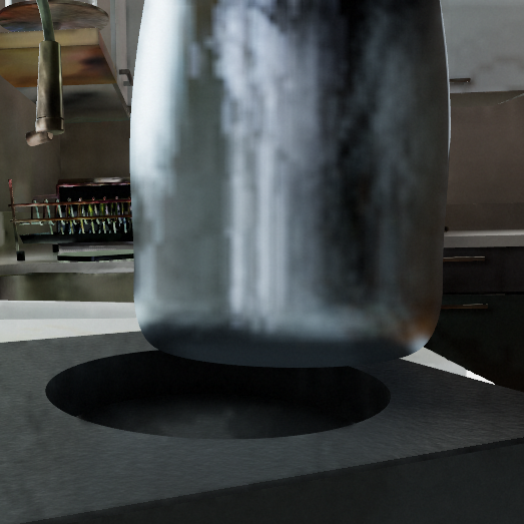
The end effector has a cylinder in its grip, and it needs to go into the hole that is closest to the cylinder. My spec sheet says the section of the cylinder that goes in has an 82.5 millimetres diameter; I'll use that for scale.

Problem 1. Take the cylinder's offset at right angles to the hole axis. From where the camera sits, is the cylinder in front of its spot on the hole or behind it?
behind
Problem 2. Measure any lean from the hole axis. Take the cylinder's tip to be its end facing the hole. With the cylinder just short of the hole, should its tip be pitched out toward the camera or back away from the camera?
Back away from the camera
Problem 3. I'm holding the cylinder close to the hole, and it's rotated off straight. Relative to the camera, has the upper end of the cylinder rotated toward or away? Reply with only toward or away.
away
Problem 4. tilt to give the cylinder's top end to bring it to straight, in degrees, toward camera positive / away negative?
+2°
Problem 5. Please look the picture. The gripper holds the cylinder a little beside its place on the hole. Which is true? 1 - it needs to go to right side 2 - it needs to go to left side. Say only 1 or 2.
2
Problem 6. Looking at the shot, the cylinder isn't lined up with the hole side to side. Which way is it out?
Right
